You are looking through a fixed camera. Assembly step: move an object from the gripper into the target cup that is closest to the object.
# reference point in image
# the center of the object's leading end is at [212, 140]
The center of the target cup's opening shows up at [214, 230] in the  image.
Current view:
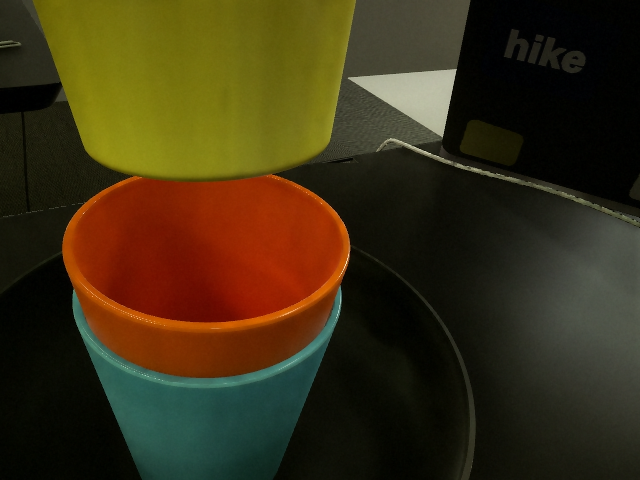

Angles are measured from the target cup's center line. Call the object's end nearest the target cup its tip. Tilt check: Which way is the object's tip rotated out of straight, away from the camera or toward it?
The tip is rotated 8° toward the camera.
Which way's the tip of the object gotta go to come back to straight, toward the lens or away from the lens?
Away
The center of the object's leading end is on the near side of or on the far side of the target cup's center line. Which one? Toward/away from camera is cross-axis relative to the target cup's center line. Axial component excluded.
Near side
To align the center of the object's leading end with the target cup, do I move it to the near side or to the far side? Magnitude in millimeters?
Far side, 10.0 mm
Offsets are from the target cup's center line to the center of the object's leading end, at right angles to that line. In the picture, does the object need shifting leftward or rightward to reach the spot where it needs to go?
It needs shifting rightward.
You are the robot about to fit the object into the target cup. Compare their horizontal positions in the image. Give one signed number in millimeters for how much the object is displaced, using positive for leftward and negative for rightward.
+0.7 mm
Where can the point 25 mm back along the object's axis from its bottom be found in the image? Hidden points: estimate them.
[204, 25]
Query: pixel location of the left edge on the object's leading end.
[88, 143]
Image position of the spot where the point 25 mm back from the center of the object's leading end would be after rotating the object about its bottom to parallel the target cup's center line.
[212, 29]
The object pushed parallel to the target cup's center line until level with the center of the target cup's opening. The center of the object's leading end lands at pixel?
[211, 252]
